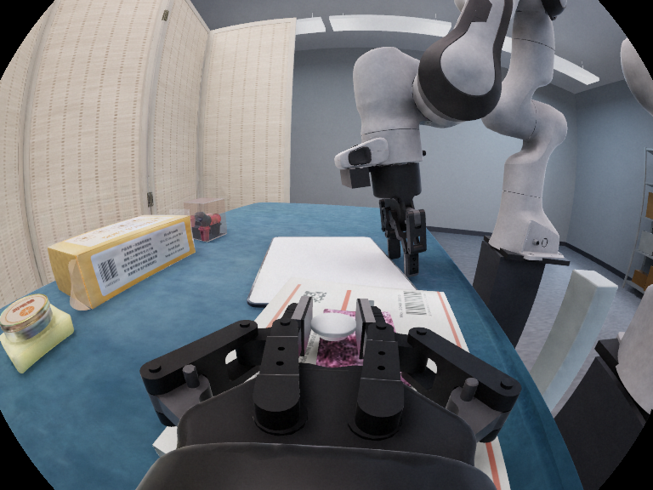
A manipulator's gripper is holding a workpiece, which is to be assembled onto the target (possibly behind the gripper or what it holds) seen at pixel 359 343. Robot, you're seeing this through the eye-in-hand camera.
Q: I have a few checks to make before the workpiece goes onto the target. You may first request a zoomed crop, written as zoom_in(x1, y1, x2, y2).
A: zoom_in(140, 170, 440, 470)
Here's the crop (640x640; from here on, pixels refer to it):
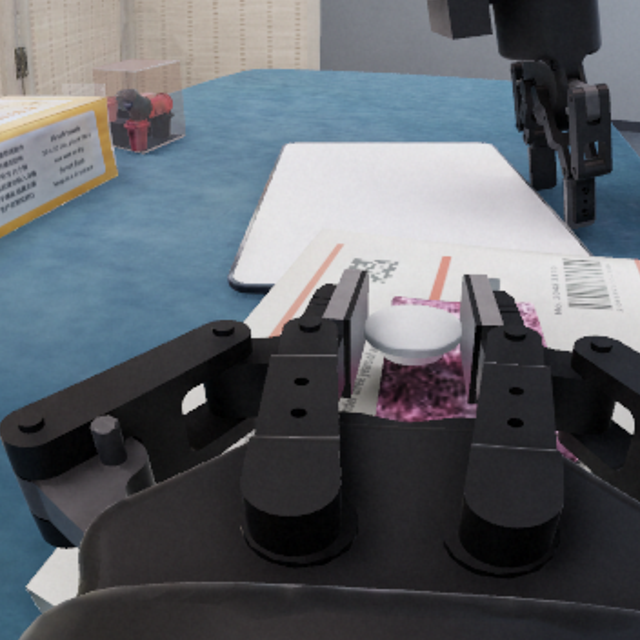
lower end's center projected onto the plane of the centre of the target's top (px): x=410, y=377
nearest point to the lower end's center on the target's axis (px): x=472, y=341
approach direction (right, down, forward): [-0.03, 0.96, 0.29]
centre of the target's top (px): x=469, y=369
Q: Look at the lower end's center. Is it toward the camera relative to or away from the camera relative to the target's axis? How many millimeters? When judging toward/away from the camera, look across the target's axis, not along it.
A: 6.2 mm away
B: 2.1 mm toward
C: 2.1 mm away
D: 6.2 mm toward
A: D
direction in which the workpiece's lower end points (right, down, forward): [-0.03, 0.99, 0.16]
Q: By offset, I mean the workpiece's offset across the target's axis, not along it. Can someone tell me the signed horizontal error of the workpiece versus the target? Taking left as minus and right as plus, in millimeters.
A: -17.8 mm
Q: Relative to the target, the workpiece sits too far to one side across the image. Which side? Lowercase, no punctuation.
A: left
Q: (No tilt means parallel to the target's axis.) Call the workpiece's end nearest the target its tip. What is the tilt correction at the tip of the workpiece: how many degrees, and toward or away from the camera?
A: 8.0° away from the camera
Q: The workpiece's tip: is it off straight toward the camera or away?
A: Toward, by 8.0°.
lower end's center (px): x=412, y=349
